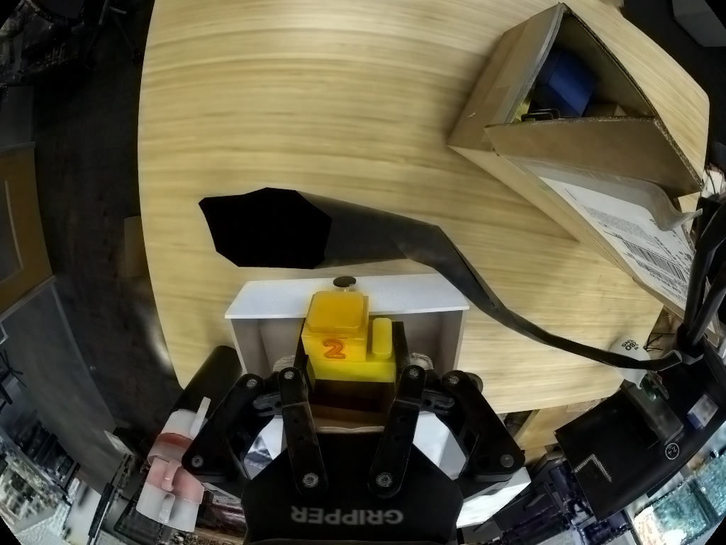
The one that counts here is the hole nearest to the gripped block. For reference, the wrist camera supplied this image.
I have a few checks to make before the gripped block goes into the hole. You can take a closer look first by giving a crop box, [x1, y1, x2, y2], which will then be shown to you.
[270, 260, 440, 430]
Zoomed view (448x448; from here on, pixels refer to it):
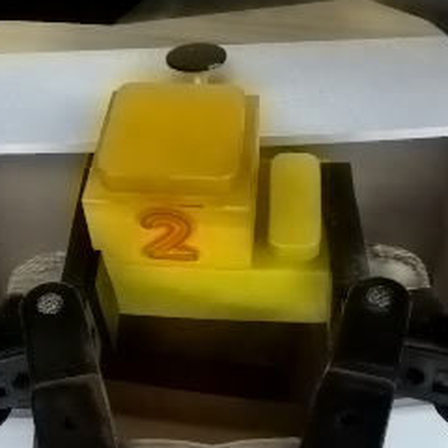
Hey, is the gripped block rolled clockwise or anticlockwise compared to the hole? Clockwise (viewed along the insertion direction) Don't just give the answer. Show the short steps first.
Across its leading end, its midline runs from (120, 257) to (326, 265)
Matched to the hole, that would run from (119, 263) to (325, 259)
So it's rolled about 4° clockwise
So: Clockwise
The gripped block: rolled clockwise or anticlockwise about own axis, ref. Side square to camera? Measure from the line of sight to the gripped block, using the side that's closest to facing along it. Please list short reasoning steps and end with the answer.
Across its leading end, its midline runs from (120, 257) to (326, 265)
Square to the camera, that would run from (119, 267) to (325, 255)
So it's rolled about 7° clockwise
So: Clockwise
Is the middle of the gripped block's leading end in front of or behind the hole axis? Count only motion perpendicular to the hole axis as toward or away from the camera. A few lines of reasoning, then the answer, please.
Leading end at (222, 262), hole at (211, 338)
Gap along the axis ≈ 15.0 mm
Pushed straight in, it lands at (209, 308)
Its miss has a component of 28.4 px away from the viewer
Scale that way ≈ 2.89 px/mm
Offset = 28.4 / 2.89 = 9.8 mm
So: Behind
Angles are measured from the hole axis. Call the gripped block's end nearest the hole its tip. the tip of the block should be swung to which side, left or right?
left
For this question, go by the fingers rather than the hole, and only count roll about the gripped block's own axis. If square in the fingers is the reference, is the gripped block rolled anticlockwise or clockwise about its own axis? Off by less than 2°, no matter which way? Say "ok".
Clockwise
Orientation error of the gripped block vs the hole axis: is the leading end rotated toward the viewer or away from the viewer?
Away
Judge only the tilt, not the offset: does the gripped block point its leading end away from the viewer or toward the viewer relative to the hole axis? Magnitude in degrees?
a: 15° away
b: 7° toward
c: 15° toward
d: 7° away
a
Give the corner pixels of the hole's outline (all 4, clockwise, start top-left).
(110, 273), (307, 302), (323, 405), (96, 377)
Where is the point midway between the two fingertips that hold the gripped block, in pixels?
(221, 190)
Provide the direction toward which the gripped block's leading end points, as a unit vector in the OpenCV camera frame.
[0.02, 0.80, 0.59]
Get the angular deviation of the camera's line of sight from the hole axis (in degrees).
45°
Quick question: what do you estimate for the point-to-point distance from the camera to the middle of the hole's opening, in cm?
18.7 cm
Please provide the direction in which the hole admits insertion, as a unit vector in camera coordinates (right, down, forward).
[-0.23, 0.89, 0.39]
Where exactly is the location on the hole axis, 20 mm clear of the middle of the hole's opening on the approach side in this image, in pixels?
(230, 276)
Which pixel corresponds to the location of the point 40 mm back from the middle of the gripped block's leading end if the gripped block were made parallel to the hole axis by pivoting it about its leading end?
(264, 117)
